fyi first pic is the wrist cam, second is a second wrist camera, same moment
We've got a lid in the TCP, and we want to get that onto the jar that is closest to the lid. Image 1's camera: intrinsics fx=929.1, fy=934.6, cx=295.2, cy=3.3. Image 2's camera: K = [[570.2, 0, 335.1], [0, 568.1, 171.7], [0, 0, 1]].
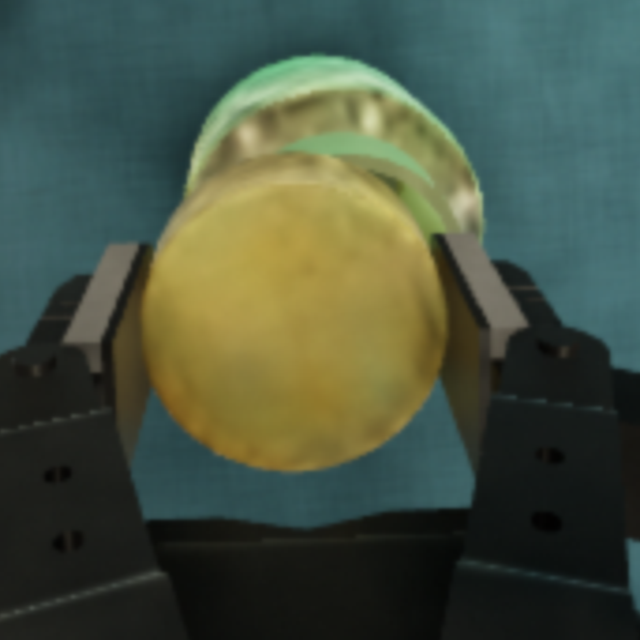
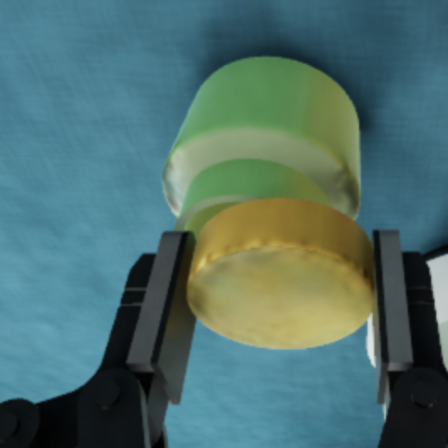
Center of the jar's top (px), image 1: [346, 274]
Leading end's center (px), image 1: [292, 287]
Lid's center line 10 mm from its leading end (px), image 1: [293, 316]
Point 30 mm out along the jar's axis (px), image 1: [375, 366]
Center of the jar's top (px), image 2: [251, 246]
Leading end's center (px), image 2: [284, 256]
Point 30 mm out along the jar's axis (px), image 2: [230, 348]
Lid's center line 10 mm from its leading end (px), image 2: [282, 288]
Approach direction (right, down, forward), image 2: [0.06, -0.71, 0.71]
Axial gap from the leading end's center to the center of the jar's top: 3.1 mm
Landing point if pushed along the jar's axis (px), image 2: [286, 247]
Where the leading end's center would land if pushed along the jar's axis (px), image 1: [290, 279]

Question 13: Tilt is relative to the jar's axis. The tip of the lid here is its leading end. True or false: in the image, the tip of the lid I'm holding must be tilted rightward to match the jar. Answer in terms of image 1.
False

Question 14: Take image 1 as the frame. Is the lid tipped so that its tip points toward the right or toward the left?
Its tip points toward the right.

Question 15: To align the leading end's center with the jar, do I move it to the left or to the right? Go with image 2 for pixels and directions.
Left

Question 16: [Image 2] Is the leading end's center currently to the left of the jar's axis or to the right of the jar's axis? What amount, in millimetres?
9.3 mm right

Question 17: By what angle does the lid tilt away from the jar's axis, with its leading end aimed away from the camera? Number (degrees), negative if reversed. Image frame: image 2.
1

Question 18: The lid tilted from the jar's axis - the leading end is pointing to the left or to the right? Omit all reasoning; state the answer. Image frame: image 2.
Left

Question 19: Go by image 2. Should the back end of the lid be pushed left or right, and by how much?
Left, 3°
